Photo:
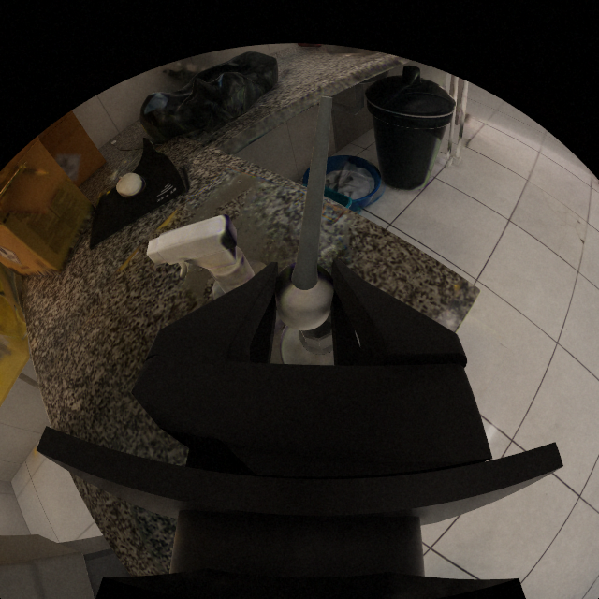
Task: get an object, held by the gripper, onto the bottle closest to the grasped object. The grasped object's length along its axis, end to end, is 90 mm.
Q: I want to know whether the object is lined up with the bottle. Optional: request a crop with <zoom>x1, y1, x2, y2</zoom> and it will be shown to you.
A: <zoom>200, 190, 410, 400</zoom>
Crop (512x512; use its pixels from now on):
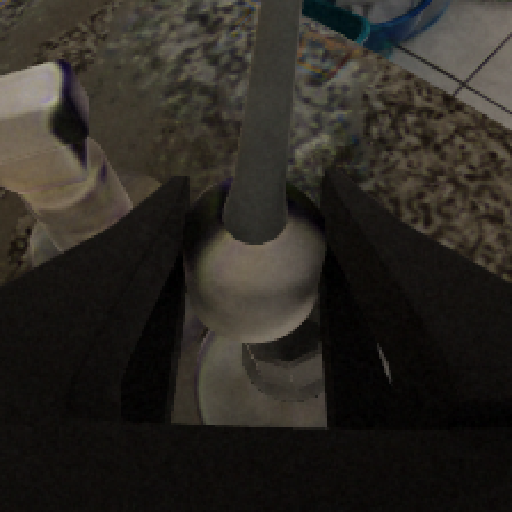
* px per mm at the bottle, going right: 4.7
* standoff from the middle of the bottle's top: 17 mm
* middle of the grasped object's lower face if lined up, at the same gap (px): (276, 289)
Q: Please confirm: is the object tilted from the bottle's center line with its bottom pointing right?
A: no
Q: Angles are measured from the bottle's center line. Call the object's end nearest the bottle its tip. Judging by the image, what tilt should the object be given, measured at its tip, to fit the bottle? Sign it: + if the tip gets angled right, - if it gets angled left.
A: 10°
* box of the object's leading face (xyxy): [186, 228, 316, 343]
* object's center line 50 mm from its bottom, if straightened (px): (195, 115)
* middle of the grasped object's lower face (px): (251, 283)
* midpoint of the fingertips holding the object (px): (254, 202)
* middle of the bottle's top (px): (286, 324)
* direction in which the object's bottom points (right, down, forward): [-0.01, 0.49, 0.87]
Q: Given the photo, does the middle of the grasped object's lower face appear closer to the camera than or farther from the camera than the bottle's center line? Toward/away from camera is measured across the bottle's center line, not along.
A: farther
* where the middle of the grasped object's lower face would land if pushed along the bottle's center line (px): (263, 318)
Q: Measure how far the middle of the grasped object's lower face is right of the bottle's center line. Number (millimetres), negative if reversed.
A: -4
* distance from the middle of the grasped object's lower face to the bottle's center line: 5 mm
